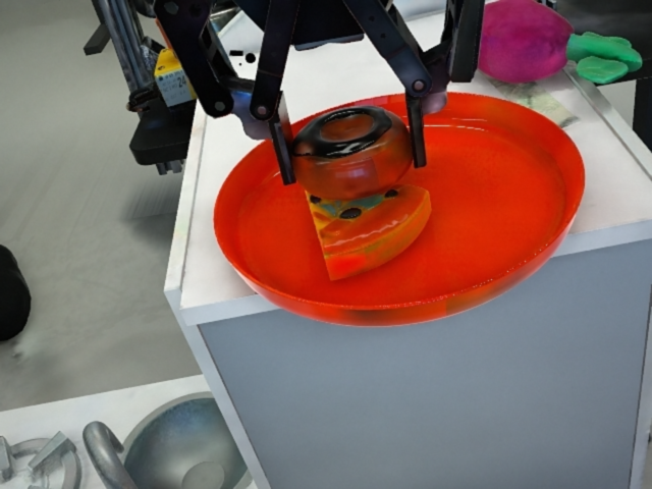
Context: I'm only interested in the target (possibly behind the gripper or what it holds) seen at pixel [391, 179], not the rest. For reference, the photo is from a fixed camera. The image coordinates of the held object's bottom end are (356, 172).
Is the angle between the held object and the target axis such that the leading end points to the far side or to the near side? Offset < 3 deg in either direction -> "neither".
neither
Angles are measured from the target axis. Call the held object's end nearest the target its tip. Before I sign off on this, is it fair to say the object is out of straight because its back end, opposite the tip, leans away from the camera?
Yes
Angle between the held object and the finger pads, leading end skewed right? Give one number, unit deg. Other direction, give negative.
0
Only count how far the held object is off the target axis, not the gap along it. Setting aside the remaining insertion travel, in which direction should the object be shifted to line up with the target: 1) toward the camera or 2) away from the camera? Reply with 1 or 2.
1
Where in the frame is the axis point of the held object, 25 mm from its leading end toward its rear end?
(347, 129)
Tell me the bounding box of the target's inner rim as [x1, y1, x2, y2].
[219, 92, 581, 306]
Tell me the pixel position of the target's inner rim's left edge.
(217, 213)
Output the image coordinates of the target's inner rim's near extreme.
(418, 301)
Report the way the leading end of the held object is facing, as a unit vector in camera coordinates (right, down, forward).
[0.19, 0.79, 0.59]
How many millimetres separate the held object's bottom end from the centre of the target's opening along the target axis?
3 mm
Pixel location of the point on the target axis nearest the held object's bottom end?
(390, 174)
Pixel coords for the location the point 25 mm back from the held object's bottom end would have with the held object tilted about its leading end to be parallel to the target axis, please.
(347, 129)
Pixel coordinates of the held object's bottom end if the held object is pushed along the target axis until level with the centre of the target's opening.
(357, 177)
